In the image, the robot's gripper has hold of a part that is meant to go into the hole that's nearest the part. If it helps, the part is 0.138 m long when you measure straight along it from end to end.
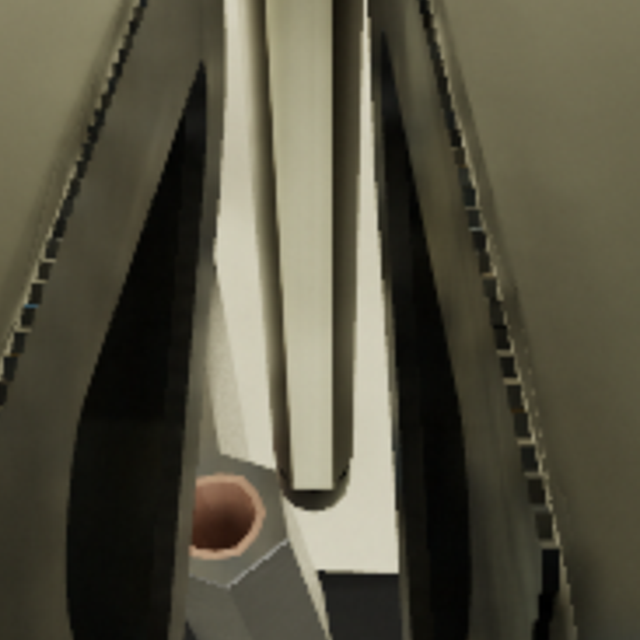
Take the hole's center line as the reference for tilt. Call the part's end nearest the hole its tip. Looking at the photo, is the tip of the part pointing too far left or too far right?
It's pointing too far left.
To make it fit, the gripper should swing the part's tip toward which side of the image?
Right
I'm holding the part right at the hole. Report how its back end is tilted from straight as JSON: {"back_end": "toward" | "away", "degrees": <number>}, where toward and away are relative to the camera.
{"back_end": "toward", "degrees": 8}
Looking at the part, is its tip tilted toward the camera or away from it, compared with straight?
away
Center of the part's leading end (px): (314, 481)
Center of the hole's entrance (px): (217, 516)
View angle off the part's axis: 21°
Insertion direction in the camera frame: [0.22, 0.49, 0.85]
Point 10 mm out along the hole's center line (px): (198, 474)
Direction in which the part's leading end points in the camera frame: [0.08, 0.40, 0.91]
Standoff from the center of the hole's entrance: 2.1 mm
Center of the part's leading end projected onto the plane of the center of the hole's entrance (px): (316, 490)
